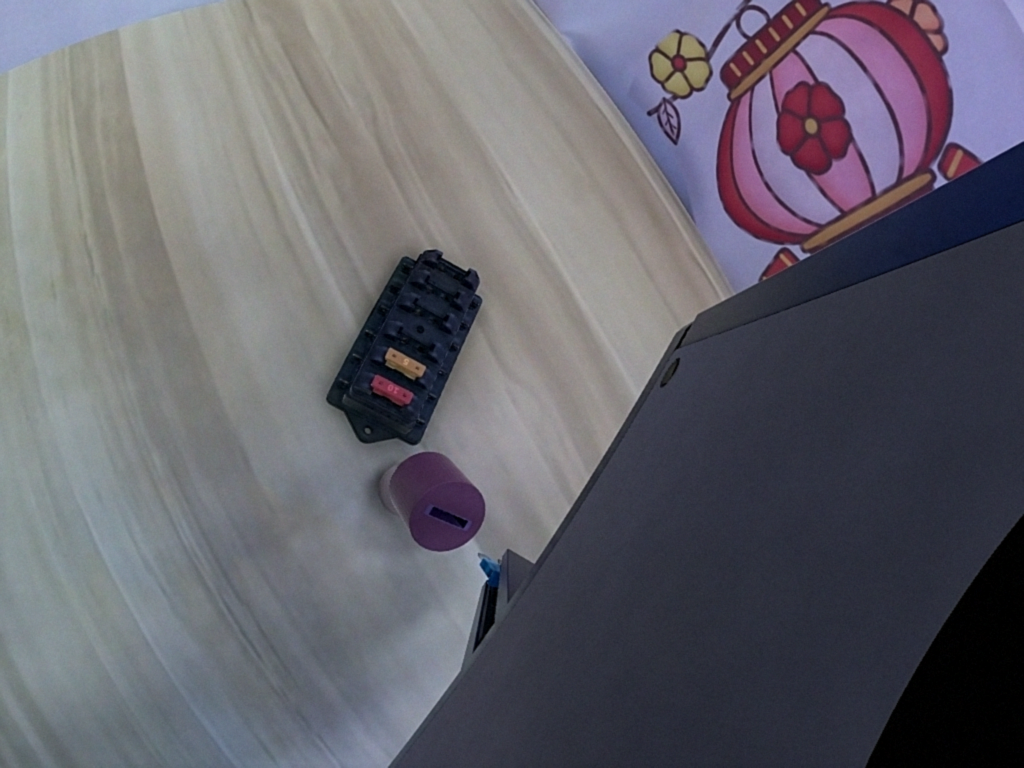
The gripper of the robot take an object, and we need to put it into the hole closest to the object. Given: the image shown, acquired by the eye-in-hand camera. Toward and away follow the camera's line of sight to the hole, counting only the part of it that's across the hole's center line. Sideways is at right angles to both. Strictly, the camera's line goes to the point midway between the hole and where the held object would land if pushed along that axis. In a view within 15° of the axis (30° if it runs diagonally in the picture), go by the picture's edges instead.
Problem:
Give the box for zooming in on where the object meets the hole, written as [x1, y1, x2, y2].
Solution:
[390, 470, 530, 610]
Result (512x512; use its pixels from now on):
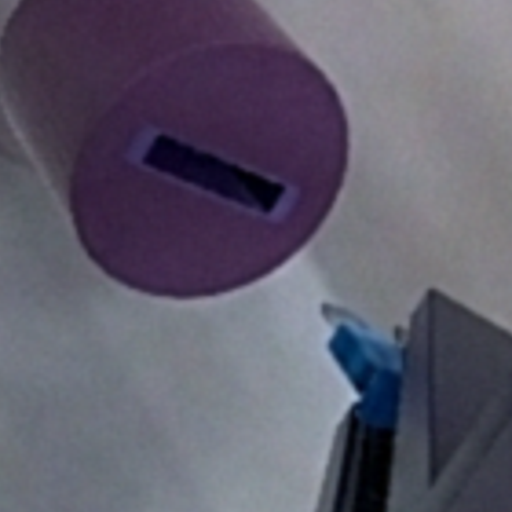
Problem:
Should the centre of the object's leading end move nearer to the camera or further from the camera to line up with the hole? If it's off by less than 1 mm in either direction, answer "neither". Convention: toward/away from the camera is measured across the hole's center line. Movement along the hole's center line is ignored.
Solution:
Nearer
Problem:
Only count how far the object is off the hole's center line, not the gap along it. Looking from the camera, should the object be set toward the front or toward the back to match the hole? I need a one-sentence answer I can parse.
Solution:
It should be set toward the front.
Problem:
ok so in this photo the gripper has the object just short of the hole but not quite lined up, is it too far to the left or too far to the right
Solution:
too far to the right
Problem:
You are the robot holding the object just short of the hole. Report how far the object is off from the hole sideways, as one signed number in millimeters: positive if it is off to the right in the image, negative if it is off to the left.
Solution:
+3.6 mm
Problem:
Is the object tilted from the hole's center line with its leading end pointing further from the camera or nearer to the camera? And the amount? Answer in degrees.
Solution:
Further, 3°
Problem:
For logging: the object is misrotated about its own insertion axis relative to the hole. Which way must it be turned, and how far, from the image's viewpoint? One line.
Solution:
clockwise 3 degrees
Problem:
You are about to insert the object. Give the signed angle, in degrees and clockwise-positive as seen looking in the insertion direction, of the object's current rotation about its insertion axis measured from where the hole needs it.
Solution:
-3°
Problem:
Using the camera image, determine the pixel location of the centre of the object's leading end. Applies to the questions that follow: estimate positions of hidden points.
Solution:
[372, 320]
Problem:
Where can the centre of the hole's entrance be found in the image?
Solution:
[215, 175]
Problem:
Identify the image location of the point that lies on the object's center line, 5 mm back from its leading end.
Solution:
[392, 346]
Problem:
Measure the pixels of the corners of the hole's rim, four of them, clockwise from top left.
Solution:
[159, 133], [286, 187], [268, 215], [140, 162]
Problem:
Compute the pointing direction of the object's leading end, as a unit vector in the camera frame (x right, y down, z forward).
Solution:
[-0.43, -0.24, 0.87]
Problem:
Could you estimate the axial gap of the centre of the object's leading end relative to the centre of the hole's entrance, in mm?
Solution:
30.0 mm
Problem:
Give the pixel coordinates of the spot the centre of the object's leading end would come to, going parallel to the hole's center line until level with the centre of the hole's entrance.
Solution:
[256, 177]
